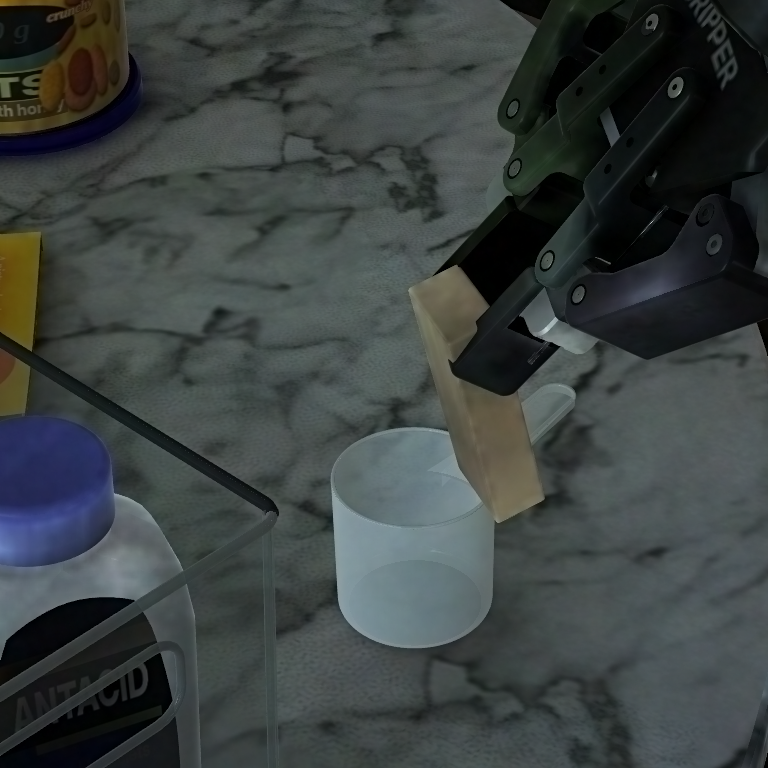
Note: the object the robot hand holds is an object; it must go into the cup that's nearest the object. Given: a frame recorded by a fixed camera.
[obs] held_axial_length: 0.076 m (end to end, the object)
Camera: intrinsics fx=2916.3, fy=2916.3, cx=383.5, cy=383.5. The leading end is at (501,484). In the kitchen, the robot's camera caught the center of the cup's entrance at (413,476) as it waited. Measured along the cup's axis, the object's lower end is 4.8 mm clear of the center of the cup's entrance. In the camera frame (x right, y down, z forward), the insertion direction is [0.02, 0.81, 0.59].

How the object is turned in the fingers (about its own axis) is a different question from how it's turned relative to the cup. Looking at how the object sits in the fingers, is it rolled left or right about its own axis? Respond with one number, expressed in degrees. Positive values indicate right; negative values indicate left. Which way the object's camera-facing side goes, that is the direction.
+14
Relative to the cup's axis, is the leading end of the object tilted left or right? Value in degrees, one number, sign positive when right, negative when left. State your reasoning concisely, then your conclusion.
Leading end at (501,484)
50 mm back along its center line: (470,367)
If it were straight, that would be at (502,337)
The difference has a component of 32.6 px left
At about 3.72 px/mm, that's 32.6 / 3.72 = 8.8 mm
Its tail end leans asin(8.8 / 50) = 10° that way, so its leading end points right
So: +10
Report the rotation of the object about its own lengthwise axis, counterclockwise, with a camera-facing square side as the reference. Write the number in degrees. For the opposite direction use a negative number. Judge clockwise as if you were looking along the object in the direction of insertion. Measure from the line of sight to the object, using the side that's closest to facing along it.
+16
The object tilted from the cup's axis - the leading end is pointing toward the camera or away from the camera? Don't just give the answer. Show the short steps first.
If it were straight, the object would be seen about 52° from end-on
It's seen about 40° from end-on
Its tail end leans 52 - 40 = 12° toward the camera, so its leading end points away from the camera
So: away
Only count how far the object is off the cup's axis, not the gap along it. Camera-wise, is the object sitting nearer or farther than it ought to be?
nearer
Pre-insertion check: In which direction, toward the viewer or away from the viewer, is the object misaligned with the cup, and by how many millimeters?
Toward the viewer, 10.0 mm
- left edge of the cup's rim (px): (334,476)
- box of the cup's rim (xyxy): [335, 429, 491, 524]
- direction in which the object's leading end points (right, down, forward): [0.20, 0.65, 0.74]
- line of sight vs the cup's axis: 52°
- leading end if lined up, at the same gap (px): (412,462)
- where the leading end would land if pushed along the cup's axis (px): (501,497)
